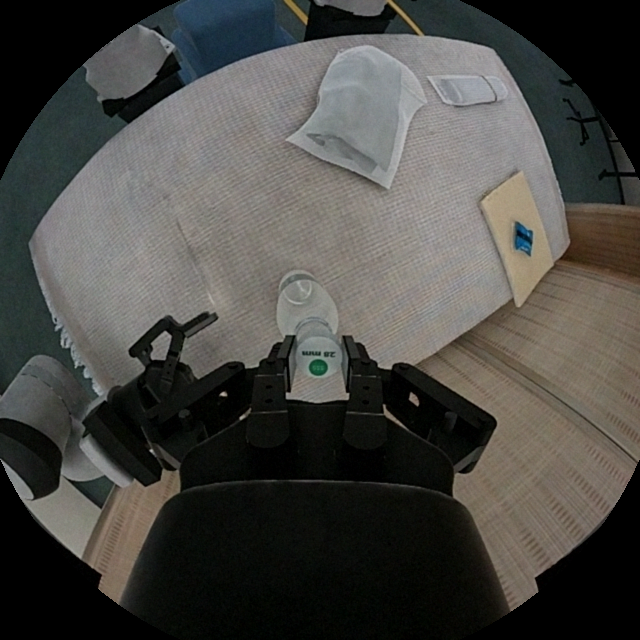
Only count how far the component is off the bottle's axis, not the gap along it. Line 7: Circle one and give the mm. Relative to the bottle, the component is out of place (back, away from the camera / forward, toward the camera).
Forward, toward the camera, 2.2 mm

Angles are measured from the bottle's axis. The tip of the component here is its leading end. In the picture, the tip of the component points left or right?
right

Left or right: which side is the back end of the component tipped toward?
Left

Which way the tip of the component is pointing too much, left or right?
It points too much to the right.
